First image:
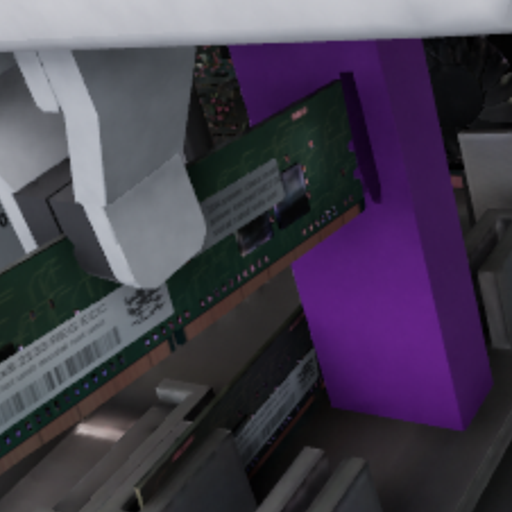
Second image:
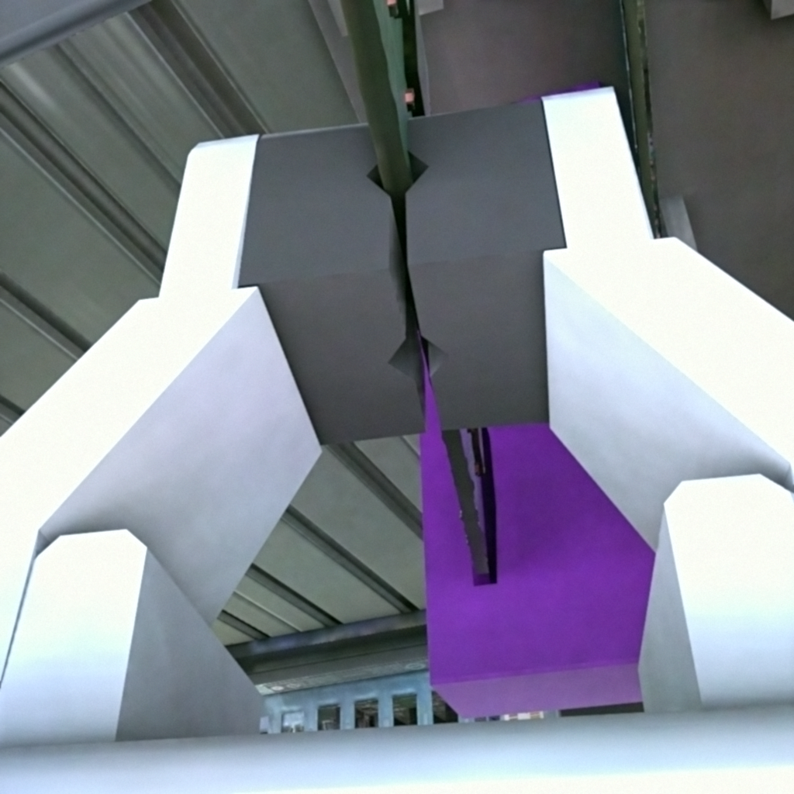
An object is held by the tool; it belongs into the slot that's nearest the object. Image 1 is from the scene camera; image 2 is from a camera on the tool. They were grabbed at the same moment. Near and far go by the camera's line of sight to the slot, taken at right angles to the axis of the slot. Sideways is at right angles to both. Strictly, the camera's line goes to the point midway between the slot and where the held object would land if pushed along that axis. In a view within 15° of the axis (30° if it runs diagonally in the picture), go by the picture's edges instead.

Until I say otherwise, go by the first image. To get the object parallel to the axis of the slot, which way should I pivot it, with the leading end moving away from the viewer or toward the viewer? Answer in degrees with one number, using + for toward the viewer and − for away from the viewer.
-5

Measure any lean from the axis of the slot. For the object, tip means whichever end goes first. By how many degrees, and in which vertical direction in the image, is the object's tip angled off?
7° down

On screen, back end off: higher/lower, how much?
Higher, 7°
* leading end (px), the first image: (351, 145)
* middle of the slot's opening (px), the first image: (360, 139)
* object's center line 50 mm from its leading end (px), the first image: (196, 245)
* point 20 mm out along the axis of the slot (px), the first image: (317, 179)
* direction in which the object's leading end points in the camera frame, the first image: [0.68, -0.41, 0.60]
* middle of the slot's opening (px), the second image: (479, 481)
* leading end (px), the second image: (474, 471)
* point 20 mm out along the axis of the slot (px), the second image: (446, 414)
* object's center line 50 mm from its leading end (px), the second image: (434, 258)
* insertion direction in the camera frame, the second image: [0.29, 0.52, 0.81]
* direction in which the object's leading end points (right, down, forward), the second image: [0.15, 0.49, 0.86]
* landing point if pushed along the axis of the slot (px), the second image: (480, 483)
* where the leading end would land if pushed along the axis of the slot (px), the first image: (359, 137)
